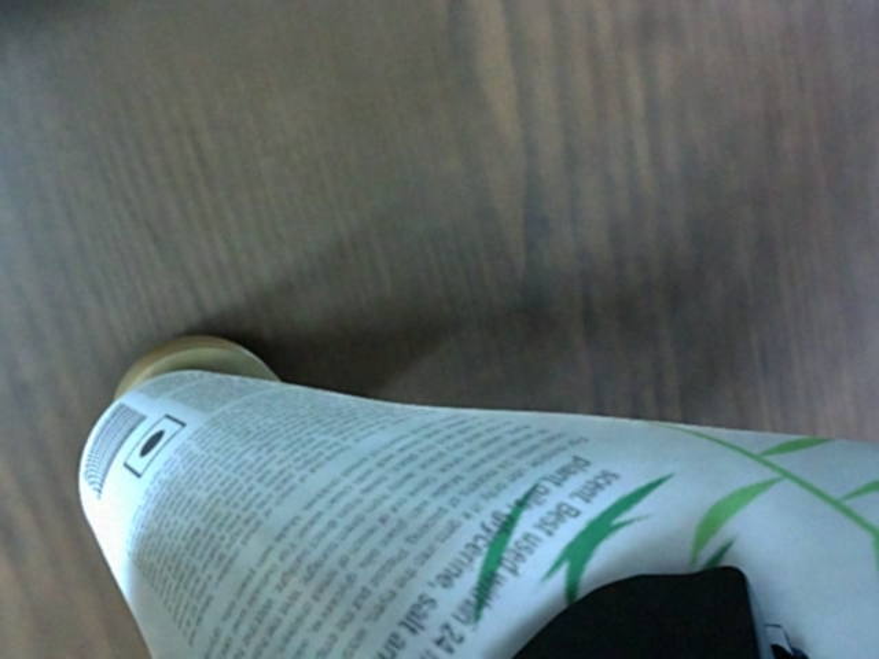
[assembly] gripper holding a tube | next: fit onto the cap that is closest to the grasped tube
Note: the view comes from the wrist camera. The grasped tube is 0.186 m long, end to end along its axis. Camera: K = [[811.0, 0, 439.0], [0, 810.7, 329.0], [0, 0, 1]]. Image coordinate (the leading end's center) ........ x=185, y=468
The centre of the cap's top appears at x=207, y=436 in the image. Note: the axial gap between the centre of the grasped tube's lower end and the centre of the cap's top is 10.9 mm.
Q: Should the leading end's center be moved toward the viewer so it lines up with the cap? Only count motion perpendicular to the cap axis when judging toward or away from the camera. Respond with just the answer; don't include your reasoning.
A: yes
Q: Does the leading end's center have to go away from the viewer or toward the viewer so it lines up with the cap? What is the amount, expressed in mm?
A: toward, 2.7 mm
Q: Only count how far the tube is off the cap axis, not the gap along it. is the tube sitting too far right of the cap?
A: no
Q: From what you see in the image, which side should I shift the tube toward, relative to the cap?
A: The right
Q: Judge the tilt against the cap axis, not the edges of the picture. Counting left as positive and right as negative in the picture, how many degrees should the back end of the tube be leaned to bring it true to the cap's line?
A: 12°
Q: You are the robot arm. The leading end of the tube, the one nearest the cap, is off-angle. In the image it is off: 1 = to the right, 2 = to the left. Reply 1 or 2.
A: 2
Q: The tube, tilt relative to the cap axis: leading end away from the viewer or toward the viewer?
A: away
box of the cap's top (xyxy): [109, 347, 297, 522]
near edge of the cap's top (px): x=178, y=351
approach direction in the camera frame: [-0.37, -0.15, 0.92]
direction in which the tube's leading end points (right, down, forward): [-0.53, -0.01, 0.85]
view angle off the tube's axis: 18°
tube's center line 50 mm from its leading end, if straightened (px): x=208, y=548
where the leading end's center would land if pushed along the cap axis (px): x=182, y=456
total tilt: 13°
